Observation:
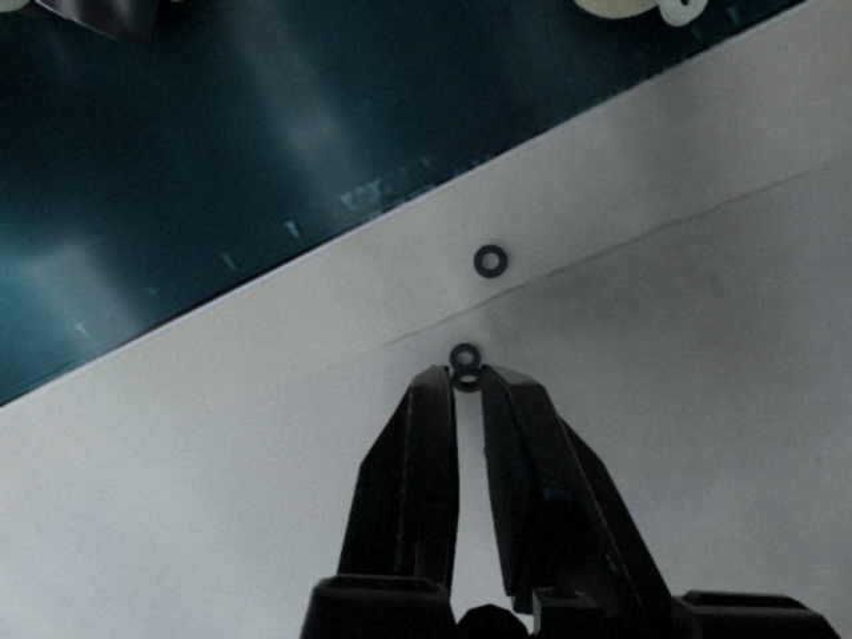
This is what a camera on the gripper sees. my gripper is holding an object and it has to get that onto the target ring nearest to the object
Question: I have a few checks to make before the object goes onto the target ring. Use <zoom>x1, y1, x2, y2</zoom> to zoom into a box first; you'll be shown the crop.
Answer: <zoom>400, 310, 540, 450</zoom>
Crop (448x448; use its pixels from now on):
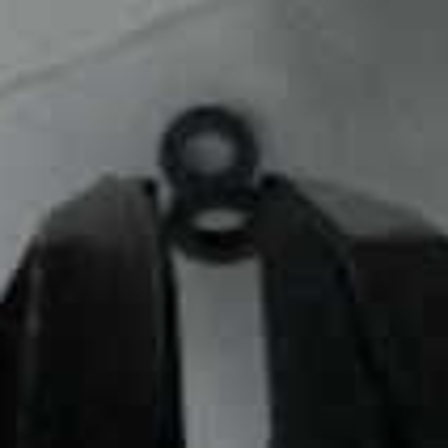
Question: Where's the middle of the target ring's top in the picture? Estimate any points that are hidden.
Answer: (208, 159)
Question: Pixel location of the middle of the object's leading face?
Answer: (219, 211)
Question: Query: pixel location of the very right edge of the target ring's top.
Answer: (258, 154)
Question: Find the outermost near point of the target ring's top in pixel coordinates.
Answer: (203, 112)
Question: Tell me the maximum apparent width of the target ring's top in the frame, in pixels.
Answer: 100 px
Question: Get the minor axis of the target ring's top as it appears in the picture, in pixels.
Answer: 93 px
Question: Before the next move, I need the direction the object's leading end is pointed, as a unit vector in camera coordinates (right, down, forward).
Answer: [0.04, -0.65, 0.76]
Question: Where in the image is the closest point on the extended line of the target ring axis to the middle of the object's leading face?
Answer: (214, 211)
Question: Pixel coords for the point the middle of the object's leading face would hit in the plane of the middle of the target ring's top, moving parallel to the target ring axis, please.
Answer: (213, 159)
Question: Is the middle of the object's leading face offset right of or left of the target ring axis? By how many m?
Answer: Right, 0.0004 m
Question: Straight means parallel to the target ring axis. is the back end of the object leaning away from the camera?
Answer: yes
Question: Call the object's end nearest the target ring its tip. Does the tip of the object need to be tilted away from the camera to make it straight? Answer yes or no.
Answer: yes
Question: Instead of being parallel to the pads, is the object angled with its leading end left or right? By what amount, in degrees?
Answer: Hard to tell from this view: probably between 29.0° left and 11.0° right. A closer look or another angle would help.
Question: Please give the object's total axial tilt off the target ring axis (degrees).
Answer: 24.1°
